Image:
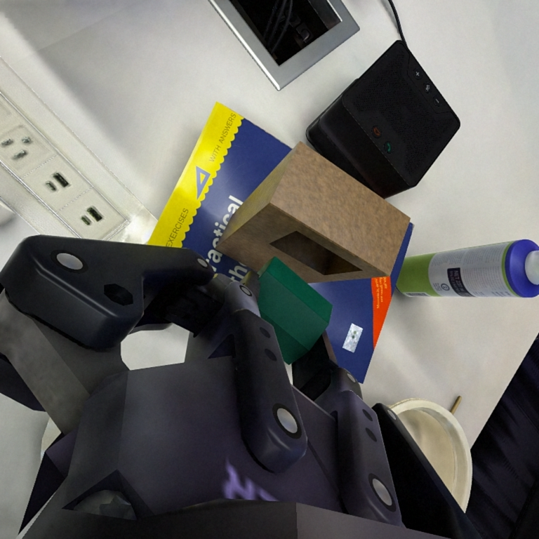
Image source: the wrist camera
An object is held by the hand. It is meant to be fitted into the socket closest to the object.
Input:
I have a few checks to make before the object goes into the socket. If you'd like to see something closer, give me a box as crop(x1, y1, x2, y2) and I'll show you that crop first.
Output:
crop(220, 180, 400, 360)
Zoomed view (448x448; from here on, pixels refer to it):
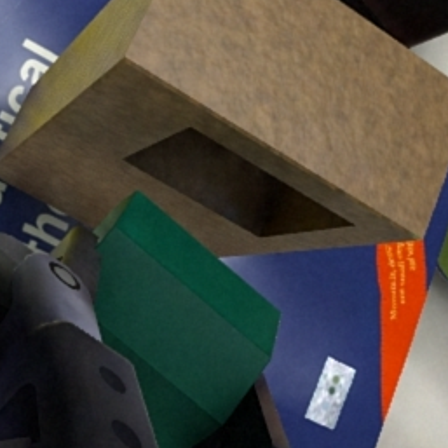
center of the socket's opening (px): (229, 189)
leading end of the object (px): (200, 254)
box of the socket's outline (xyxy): [121, 126, 356, 237]
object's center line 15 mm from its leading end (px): (157, 308)
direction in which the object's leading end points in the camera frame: [0.62, -0.76, 0.20]
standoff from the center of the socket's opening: 17.2 mm
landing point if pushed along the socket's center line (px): (230, 184)
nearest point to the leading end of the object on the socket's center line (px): (200, 258)
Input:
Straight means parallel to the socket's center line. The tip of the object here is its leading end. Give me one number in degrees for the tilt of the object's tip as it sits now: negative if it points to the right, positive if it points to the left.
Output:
-14°
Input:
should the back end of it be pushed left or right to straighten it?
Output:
right
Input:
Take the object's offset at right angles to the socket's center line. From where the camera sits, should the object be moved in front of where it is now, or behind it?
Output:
behind
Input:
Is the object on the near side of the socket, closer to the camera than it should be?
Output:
Yes
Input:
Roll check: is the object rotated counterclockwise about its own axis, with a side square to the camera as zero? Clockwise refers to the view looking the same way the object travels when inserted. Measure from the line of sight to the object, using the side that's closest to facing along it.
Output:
no
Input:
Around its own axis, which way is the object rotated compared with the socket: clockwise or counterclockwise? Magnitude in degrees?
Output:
8 degrees counterclockwise
